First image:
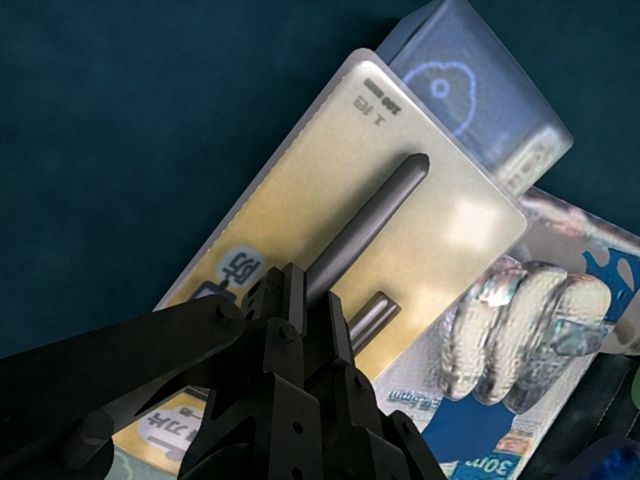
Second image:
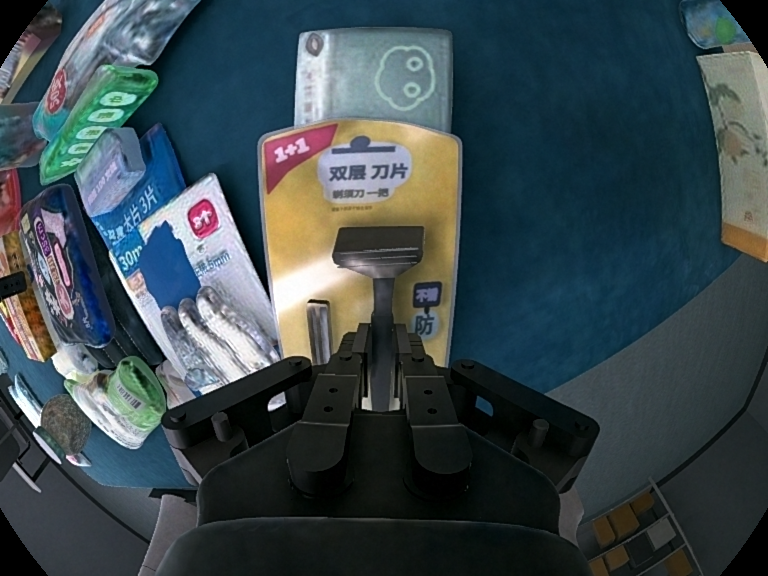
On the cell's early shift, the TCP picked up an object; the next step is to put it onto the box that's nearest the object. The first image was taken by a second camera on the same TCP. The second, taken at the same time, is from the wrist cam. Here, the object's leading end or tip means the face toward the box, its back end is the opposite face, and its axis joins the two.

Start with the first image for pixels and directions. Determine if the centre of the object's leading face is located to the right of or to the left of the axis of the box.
Right
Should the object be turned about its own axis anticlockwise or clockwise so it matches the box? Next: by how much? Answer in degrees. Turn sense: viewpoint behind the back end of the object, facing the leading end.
2° clockwise
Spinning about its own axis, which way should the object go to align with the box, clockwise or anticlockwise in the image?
It should go clockwise.
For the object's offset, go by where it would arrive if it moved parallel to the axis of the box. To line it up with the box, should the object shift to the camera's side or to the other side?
the other side
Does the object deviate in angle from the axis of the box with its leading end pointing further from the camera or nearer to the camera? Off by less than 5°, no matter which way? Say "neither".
neither
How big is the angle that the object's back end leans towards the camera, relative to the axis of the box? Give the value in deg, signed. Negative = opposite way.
-1
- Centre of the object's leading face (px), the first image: [293, 324]
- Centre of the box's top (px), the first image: [276, 331]
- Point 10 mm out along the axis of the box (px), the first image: [277, 345]
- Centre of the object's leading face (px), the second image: [362, 310]
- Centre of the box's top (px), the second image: [366, 293]
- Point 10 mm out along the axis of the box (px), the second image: [365, 301]
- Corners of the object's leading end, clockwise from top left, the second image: [257, 126], [467, 121], [438, 431], [297, 429]
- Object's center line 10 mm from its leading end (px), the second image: [361, 319]
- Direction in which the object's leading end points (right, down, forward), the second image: [0.00, -0.38, 0.93]
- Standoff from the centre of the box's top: 3.5 mm
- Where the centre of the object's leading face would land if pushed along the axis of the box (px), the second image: [363, 307]
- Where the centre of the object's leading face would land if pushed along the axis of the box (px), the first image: [292, 320]
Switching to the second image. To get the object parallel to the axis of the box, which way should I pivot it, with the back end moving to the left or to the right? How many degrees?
0°
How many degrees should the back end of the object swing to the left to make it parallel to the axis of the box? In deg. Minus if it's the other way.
0
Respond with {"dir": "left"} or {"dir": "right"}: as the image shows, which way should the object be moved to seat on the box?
{"dir": "right"}
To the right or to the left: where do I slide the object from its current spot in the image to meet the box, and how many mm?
To the right, 0.8 mm
